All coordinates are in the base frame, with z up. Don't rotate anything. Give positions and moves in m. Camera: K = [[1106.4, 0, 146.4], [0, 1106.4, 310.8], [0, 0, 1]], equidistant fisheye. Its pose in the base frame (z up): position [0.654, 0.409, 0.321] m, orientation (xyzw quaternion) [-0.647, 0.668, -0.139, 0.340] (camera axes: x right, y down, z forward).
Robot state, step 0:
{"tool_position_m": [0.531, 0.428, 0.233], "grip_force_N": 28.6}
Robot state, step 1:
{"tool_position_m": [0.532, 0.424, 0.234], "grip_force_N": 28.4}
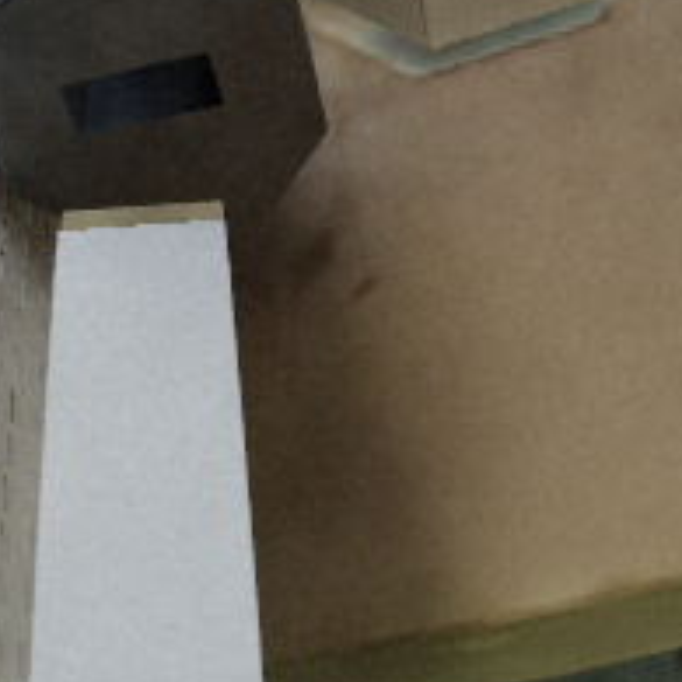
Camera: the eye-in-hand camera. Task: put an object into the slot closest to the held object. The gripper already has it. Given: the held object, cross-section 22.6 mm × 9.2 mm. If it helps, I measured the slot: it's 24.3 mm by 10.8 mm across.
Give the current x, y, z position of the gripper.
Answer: [0.532, 0.424, 0.234]

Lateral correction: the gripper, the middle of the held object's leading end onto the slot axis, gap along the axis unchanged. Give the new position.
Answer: [0.532, 0.424, 0.234]

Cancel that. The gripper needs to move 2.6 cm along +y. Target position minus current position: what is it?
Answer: [0.000, 0.026, 0.000]

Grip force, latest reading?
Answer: 28.4 N
